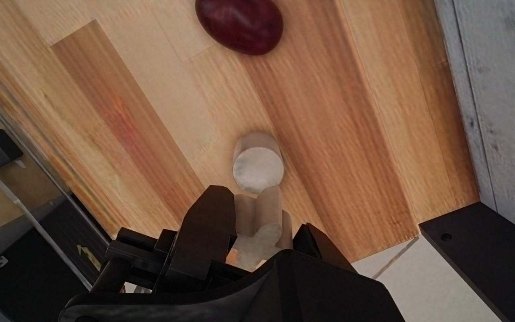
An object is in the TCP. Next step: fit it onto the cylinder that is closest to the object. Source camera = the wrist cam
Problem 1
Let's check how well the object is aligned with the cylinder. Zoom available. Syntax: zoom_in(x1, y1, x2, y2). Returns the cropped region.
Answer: zoom_in(200, 100, 360, 260)
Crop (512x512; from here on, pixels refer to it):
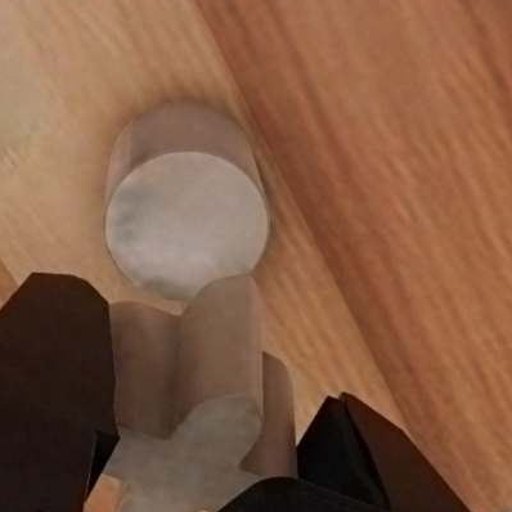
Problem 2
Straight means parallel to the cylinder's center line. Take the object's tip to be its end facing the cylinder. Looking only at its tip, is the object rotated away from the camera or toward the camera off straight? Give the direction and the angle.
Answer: Toward the camera, 10°
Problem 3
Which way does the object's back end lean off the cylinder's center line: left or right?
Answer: left
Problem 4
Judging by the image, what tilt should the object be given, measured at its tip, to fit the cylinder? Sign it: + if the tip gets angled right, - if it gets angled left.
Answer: -6°
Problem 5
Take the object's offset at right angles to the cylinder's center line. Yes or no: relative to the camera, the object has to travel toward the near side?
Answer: Yes
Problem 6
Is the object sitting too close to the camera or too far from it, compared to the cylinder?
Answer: Too far
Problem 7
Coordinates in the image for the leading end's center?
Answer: [194, 349]
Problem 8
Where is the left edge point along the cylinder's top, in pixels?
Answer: [102, 235]
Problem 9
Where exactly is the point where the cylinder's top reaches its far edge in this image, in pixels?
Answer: [192, 303]
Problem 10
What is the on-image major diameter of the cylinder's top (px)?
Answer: 169 px
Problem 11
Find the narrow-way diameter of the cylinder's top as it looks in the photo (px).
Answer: 152 px
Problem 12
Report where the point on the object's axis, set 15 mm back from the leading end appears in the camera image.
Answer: [188, 422]
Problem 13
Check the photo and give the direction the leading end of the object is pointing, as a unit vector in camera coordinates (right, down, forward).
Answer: [0.06, -0.53, 0.84]
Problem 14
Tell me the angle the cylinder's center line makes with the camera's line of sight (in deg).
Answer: 24 deg
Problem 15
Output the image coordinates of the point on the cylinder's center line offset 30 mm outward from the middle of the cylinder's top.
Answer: [193, 313]
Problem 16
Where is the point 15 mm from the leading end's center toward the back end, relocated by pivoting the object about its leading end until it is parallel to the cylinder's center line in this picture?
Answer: [198, 406]
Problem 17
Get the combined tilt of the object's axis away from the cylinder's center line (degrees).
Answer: 12 deg
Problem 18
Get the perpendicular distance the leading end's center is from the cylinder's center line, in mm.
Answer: 10 mm
